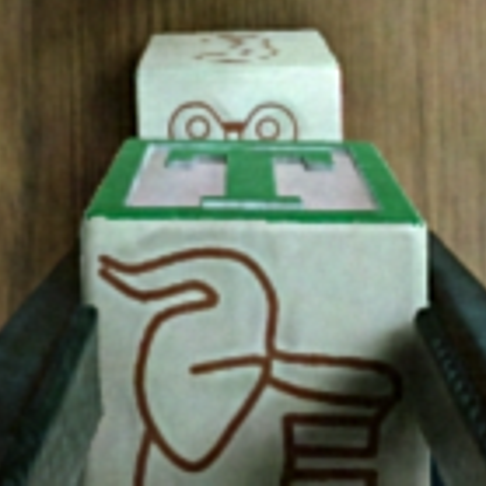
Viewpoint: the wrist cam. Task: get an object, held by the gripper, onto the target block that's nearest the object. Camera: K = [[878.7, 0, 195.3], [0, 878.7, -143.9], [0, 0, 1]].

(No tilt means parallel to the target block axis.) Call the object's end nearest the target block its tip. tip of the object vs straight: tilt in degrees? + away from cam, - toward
+4.2°
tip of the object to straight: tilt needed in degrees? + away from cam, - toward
-4.2°
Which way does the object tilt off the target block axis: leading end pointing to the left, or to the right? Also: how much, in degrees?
Right, 0.9 deg
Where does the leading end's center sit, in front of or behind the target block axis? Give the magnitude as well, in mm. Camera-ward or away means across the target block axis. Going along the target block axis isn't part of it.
Behind, 3 mm
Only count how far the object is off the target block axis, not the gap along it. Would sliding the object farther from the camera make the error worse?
Yes
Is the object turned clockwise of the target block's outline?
Yes.
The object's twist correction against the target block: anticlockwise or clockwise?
The twist correction is anticlockwise.
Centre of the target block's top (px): x=240, y=170
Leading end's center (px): x=248, y=269
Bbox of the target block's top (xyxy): [133, 66, 348, 275]
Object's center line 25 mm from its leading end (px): x=251, y=377
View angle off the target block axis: 18.7 deg
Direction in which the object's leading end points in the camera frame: [0.05, 0.09, 0.99]
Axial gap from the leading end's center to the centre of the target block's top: 25 mm
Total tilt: 4.3 deg
